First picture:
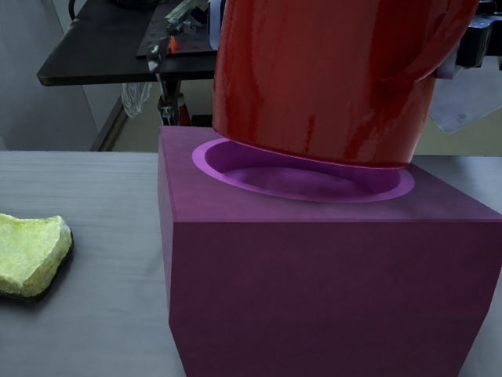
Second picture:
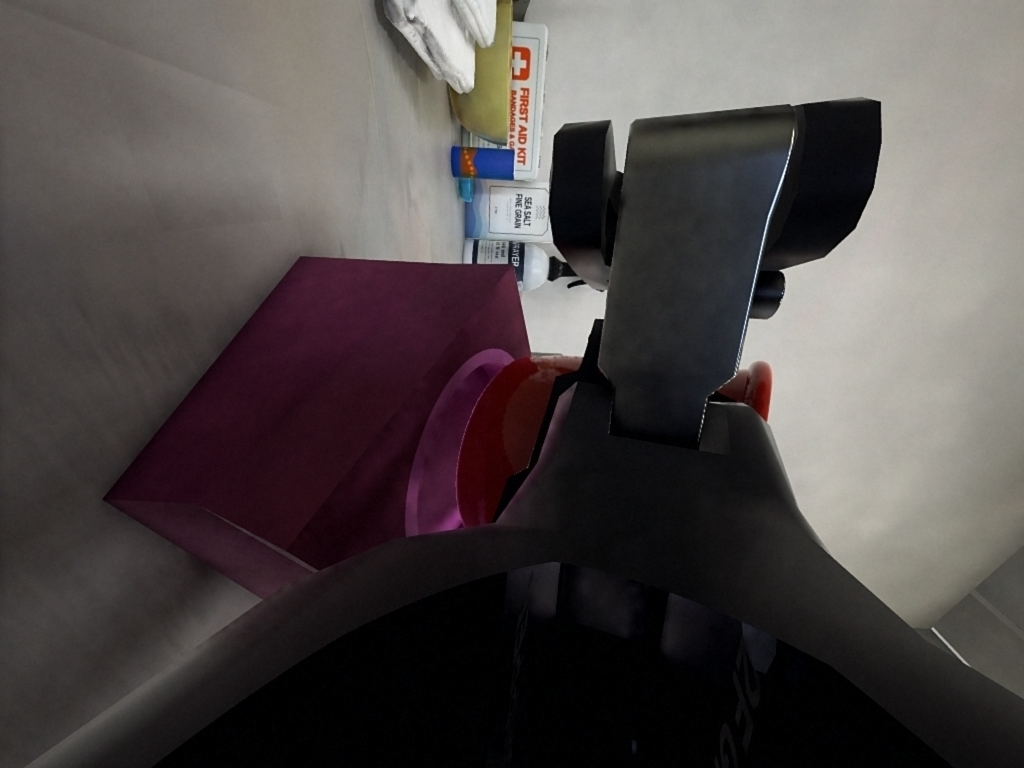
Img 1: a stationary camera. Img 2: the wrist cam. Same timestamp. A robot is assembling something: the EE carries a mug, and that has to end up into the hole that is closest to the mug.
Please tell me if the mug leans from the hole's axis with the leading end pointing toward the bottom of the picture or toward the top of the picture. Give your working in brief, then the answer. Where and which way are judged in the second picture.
Leading end at (514, 447)
10 mm back along its center line: (534, 453)
If it were straight, that would be at (535, 452)
The difference has a component of 0.9 px toward the bottom of the picture
At about 2.45 px/mm, that's 0.9 / 2.45 = 0.4 mm
Its tail end leans asin(0.4 / 10) = 2° that way, so its leading end points toward the top of the picture
Answer: Up

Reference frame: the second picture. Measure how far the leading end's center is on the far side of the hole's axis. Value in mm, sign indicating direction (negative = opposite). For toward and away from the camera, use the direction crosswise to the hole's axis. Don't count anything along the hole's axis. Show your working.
The second picture: leading end at (514, 447), hole at (483, 461)
The first picture: leading end at (306, 147), hole at (300, 161)
Let g be the gap along the axis, d the offset away from the second picture's camera, and s the offset downward in the second picture
s ≈ -8.5 mm
In the second picture it looks 11.1 mm out along the axis: 0.9 g + 0.43 d + 0.01 s = 11.1
In the first picture it looks 5.8 mm out along the axis: 0.96 g - 0.2 d + 0.17 s = 5.8
Solving: g = 9.0 mm, d = 7.1 mm
Answer: 7.1

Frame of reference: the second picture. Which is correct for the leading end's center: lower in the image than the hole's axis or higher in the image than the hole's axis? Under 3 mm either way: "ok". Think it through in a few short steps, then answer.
Leading end at (514, 447), hole at (483, 461)
Gap along the axis ≈ 9.1 mm
Pushed straight in, it lands at (495, 443)
Its miss has a component of 20.2 px toward the top of the picture
Scale that way ≈ 2.39 px/mm
Offset = 20.2 / 2.39 = 8.5 mm
Answer: Higher

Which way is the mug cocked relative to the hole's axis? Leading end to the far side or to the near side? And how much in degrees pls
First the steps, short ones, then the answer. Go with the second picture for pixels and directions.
Leading end at (514, 447)
10 mm back along its center line: (534, 453)
If it were straight, that would be at (535, 452)
The difference has a component of 1.0 px to the near side
At about 0.75 px/mm, that's 1.0 / 0.75 = 1.3 mm
Its tail end leans asin(1.3 / 10) = 7° that way, so its leading end points to the far side
Answer: Far side, 7 deg
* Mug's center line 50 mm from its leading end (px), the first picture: (332, 16)
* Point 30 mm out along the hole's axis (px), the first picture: (310, 90)
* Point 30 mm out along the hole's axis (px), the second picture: (552, 479)
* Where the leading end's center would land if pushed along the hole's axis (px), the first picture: (303, 169)
